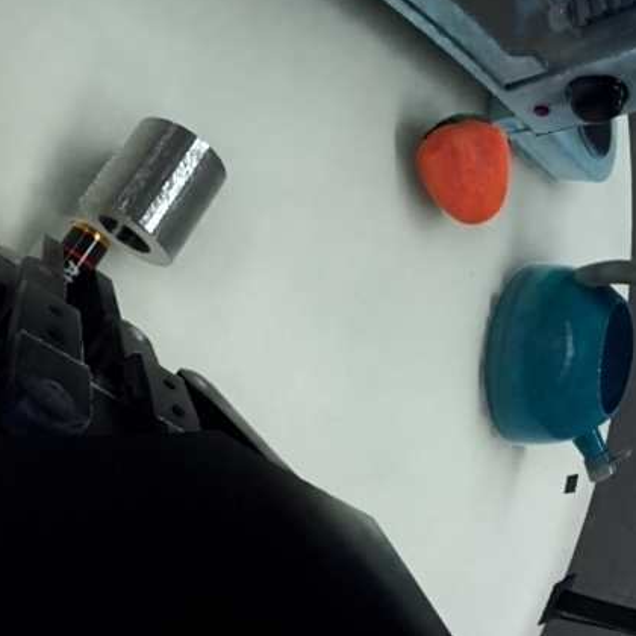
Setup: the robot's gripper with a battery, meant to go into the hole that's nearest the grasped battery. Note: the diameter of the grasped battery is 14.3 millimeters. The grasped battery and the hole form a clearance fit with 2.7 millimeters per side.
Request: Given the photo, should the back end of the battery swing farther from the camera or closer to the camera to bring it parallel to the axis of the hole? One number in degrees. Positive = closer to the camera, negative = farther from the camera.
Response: 0

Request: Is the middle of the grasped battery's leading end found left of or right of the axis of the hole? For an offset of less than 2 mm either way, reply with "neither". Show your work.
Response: Leading end at (93,233), hole at (124,234)
Gap along the axis ≈ 4.5 mm
Pushed straight in, it lands at (101,222)
Its miss has a component of 25.8 px left
Scale that way ≈ 3.16 px/mm
Offset = 25.8 / 3.16 = 8.2 mm
=> Left

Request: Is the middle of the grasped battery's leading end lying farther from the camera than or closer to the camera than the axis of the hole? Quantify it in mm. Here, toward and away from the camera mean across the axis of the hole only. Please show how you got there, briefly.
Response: Leading end at (93,233), hole at (124,234)
Gap along the axis ≈ 4.5 mm
Pushed straight in, it lands at (101,222)
Its miss has a component of 3.2 px farther from the camera
Scale that way ≈ 0.8 px/mm
Offset = 3.2 / 0.8 = 4.0 mm
=> 4.0 mm farther

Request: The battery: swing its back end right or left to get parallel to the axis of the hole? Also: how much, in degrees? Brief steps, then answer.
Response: Leading end at (93,233)
10 mm back along its center line: (75,258)
If it were straight, that would be at (75,258)
The difference has a component of 0.3 px right
At about 3.19 px/mm, that's 0.3 / 3.19 = 0.1 mm
Its back end leans asin(0.1 / 10) = 1° that way, so its leading end points left
=> 1 degree left

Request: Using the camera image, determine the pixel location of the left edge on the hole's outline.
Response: (98,216)
